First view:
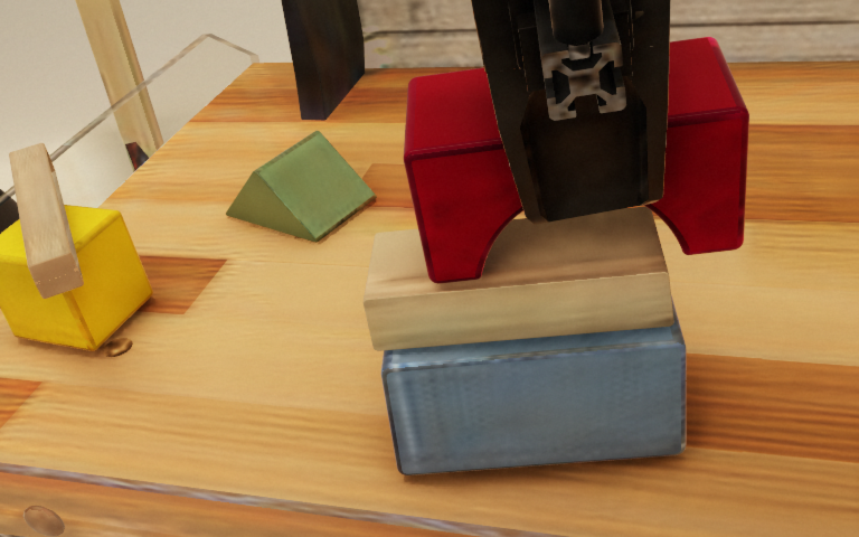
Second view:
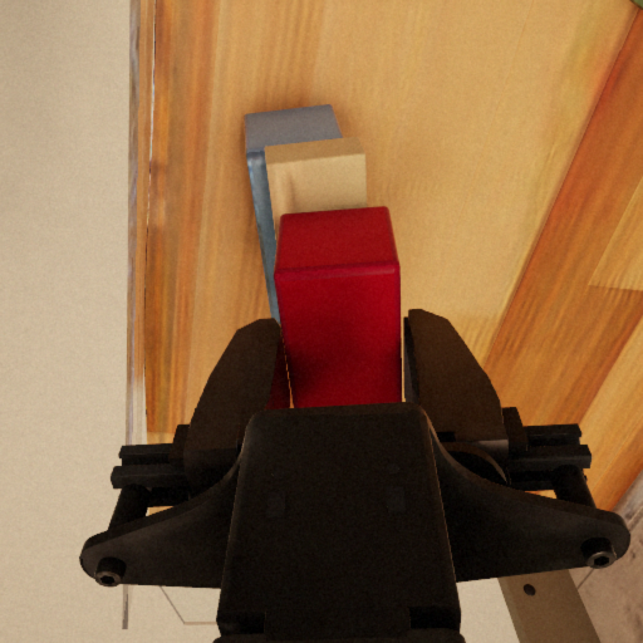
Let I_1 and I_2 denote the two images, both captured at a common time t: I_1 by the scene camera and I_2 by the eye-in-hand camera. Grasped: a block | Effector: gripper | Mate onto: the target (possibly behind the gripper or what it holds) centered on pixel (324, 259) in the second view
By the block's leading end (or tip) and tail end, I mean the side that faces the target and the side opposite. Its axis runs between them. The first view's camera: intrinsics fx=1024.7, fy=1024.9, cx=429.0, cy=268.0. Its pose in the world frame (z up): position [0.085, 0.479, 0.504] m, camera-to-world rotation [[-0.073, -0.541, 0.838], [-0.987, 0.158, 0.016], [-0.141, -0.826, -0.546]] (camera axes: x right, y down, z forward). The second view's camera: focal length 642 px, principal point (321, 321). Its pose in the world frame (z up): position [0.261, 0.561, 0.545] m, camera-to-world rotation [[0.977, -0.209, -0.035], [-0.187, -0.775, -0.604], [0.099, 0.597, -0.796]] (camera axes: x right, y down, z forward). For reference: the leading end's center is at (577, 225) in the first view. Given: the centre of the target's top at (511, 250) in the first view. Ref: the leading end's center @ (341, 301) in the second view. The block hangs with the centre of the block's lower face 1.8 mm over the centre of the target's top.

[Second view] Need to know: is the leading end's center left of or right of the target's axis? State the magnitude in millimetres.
right, 2.5 mm
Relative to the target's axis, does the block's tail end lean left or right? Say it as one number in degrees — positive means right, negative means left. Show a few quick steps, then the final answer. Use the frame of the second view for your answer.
Leading end at (341, 301)
30 mm back along its center line: (344, 368)
If it were straight, that would be at (356, 369)
The difference has a component of 11.3 px left
At about 3.96 px/mm, that's 11.3 / 3.96 = 2.9 mm
Its tail end leans asin(2.9 / 30) = 6° that way, so its leading end points right
=> -6
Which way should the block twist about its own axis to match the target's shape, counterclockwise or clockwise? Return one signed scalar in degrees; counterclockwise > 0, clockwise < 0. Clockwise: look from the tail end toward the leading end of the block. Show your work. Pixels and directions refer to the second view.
Across its leading end, its midline runs from (292, 304) to (391, 297)
Matched to the target, that would run from (292, 304) to (391, 298)
So it's rolled about 1° counterclockwise
=> -1
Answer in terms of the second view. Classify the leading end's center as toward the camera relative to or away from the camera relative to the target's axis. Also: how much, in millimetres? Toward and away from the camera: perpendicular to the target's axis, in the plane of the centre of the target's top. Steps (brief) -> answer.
The second view: leading end at (341, 301), target at (324, 259)
The first view: leading end at (577, 225), target at (511, 250)
Let g be the gap along the axis, d the offset away from the second view's camera, and s the offset to the right in the second view
s ≈ 2.5 mm
In the second view it looks 12.8 mm out along the axis: 0.53 g + 0.85 d - 0.01 s = 12.8
In the first view it looks 3.4 mm out along the axis: 0.84 g + 0.04 d + 0.54 s = 3.4
Solving: g = 1.8 mm, d = 14.0 mm
=> away, 14.0 mm
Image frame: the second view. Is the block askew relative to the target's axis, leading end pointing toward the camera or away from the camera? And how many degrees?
away, 2°
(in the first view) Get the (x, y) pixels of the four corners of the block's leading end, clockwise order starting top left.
(432, 202), (714, 167), (744, 252), (430, 288)
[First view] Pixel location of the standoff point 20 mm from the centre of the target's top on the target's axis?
(501, 162)
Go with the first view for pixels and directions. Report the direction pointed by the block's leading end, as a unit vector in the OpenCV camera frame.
[0.16, 0.77, 0.62]
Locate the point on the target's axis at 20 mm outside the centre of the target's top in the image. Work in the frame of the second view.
(332, 300)
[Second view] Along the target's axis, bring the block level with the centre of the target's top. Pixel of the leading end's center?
(340, 297)
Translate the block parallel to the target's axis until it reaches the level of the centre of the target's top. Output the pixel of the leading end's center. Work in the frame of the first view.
(578, 233)
